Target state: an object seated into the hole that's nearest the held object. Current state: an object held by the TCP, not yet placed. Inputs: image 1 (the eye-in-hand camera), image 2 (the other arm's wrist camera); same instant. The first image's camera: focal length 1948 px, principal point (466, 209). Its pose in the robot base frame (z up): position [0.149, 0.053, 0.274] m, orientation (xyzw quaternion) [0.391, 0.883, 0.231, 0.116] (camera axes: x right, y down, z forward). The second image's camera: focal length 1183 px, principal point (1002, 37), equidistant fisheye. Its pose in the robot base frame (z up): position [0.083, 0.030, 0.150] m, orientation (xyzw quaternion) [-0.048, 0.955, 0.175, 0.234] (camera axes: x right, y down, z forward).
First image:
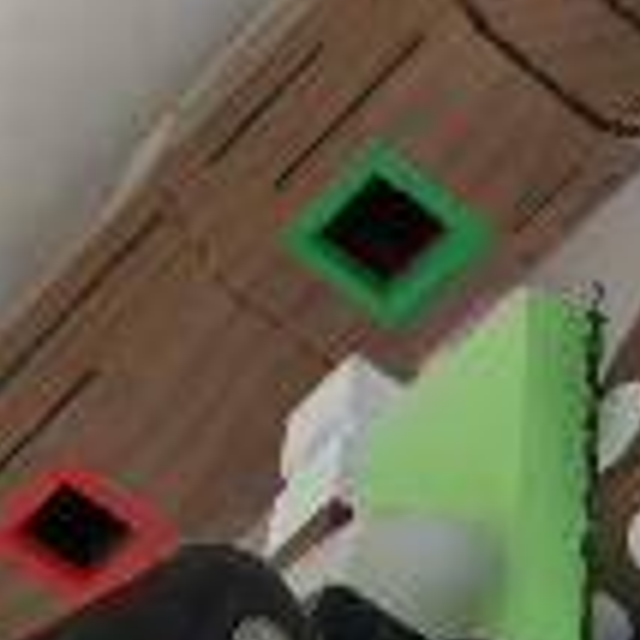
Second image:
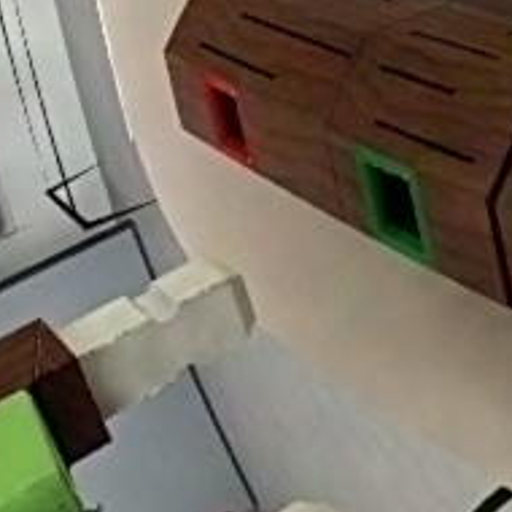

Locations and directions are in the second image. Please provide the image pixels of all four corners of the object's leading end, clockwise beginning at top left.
(218, 255), (243, 272), (260, 324), (234, 305)
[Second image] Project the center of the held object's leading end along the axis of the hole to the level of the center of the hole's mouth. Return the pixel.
(389, 210)
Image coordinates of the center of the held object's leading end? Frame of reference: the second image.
(238, 289)
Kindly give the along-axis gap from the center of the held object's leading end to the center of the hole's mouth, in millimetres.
34.2 mm
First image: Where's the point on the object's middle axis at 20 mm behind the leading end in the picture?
(349, 501)
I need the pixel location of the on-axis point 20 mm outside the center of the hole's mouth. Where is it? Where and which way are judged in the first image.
(371, 317)
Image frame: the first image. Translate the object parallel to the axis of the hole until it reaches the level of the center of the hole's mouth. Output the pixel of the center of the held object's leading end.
(380, 248)
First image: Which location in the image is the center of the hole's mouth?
(381, 235)
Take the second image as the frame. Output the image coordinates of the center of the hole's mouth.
(392, 206)
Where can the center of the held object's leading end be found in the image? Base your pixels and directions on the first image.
(362, 396)
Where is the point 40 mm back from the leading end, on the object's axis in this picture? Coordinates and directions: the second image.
(45, 394)
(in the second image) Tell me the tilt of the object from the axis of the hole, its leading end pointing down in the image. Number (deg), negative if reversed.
0
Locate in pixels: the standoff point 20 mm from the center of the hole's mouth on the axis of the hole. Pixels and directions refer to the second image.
(306, 252)
